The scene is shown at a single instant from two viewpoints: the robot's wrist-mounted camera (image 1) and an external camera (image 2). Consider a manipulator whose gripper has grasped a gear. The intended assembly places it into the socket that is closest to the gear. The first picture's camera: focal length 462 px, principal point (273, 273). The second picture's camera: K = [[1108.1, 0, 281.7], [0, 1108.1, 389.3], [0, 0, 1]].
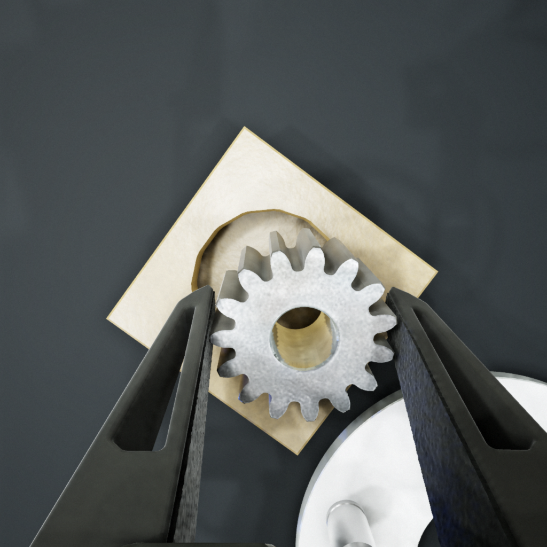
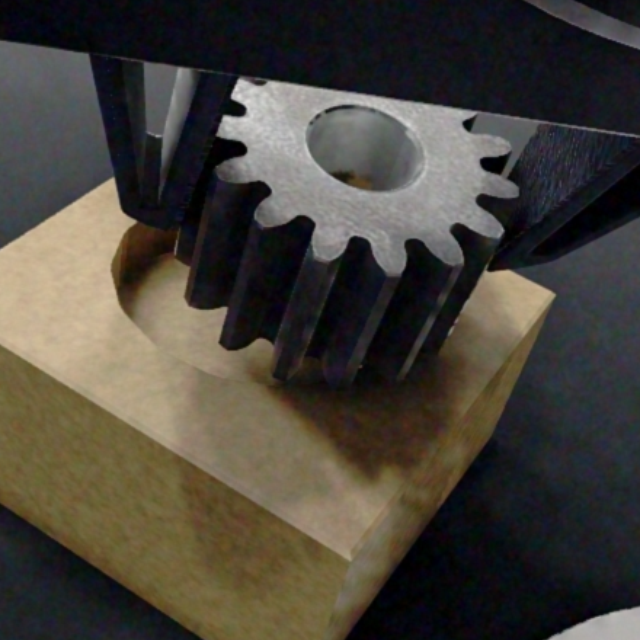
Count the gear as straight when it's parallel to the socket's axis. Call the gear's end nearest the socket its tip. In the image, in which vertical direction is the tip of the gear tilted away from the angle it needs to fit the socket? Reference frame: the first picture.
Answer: Up
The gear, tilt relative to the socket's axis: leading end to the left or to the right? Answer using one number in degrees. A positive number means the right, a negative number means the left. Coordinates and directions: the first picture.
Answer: -1.4
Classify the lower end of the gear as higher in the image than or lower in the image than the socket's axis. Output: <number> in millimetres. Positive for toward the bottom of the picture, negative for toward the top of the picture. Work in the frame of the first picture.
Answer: 4.2
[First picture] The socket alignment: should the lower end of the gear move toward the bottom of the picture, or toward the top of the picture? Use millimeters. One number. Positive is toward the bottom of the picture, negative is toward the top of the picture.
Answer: -4.2
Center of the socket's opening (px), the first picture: (268, 286)
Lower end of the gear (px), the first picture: (295, 303)
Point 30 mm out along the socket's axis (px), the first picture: (267, 300)
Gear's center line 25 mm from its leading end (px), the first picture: (304, 338)
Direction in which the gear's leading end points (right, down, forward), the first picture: [-0.03, -0.25, 0.97]
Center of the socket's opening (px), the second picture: (258, 281)
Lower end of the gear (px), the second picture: (318, 272)
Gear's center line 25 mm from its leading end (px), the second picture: (364, 146)
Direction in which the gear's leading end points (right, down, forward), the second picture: [-0.21, 0.55, 0.81]
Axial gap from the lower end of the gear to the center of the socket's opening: 6.2 mm
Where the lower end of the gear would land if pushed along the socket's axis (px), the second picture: (310, 303)
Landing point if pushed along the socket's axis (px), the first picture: (294, 300)
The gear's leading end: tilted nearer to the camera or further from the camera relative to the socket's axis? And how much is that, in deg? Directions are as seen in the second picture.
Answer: Further, 9.8 degrees
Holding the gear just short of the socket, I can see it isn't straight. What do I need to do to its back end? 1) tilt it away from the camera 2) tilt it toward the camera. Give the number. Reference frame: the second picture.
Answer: 1
